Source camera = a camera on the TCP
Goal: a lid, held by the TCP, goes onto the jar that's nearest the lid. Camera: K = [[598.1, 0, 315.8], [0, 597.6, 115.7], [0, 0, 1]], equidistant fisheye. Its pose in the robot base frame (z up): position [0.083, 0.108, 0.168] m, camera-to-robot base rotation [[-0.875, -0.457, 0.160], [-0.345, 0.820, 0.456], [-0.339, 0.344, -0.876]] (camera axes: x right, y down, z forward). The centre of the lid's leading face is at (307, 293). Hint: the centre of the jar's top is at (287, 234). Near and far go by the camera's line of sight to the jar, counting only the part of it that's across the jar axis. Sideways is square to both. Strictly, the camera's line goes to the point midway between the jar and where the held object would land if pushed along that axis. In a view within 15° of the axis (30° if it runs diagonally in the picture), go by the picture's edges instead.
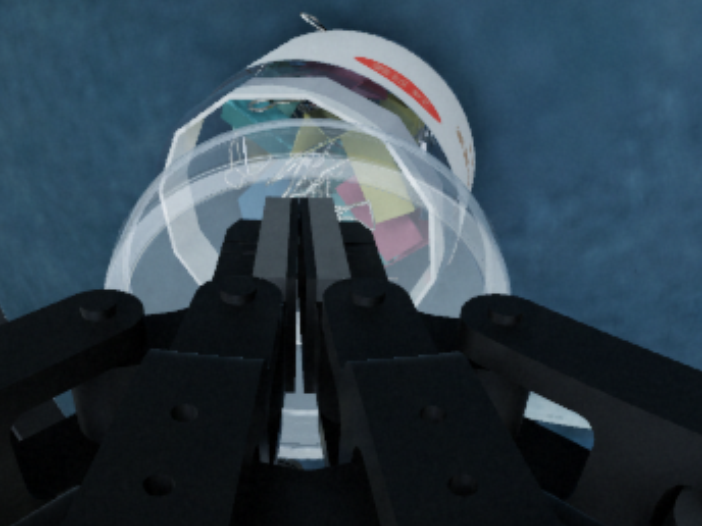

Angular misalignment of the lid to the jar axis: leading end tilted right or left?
left

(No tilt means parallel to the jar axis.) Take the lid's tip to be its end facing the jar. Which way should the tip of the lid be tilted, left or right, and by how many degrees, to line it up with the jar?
Right, 18 degrees

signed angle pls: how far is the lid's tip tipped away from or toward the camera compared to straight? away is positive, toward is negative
+10°

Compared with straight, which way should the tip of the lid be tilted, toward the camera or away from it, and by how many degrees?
Toward the camera, 10°
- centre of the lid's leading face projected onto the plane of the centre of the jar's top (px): (335, 247)

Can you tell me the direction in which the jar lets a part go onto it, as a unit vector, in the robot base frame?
[0.00, 0.00, -1.00]

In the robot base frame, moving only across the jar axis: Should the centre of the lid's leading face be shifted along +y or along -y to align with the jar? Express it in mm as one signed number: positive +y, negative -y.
+4.6
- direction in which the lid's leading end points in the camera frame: [-0.01, -0.36, 0.93]
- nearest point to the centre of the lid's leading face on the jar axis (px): (254, 277)
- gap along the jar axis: 23.6 mm

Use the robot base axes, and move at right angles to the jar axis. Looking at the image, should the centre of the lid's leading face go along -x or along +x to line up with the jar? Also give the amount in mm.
+x, 14.8 mm
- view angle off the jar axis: 39°

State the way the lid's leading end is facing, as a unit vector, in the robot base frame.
[0.32, 0.13, -0.94]

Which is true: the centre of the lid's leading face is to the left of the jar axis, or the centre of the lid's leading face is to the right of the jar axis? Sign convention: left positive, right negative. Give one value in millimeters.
-14.2
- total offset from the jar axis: 15.5 mm
